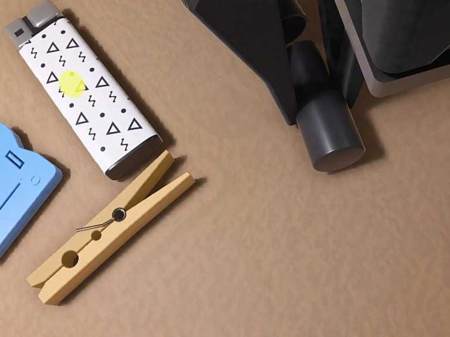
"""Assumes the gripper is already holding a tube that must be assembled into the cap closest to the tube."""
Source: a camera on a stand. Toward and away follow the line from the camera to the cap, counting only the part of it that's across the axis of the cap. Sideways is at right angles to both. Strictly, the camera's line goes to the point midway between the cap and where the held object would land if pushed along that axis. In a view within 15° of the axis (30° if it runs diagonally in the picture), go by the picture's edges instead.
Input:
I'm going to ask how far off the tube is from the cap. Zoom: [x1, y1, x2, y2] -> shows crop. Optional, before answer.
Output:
[220, 0, 450, 230]
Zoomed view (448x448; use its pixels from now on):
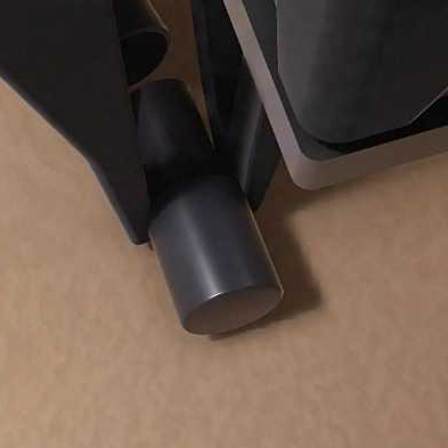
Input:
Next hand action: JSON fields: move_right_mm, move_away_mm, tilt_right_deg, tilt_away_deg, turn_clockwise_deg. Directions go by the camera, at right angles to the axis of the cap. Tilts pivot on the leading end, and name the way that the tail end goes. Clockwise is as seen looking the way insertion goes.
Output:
{"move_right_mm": 0.0, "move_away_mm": 0.4, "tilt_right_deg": 9, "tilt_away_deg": 5, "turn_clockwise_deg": 0}
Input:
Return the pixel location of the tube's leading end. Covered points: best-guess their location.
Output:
(154,103)
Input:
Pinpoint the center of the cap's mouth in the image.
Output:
(130,62)
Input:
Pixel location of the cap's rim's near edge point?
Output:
(118,42)
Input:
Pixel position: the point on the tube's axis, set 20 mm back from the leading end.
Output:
(188,193)
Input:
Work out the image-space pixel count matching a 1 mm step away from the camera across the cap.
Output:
2.8
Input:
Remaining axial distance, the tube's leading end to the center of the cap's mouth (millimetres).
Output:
10 mm
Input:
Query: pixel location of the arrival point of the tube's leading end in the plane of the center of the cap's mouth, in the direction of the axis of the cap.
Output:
(129,61)
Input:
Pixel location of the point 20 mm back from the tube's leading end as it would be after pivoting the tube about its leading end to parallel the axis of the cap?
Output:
(206,188)
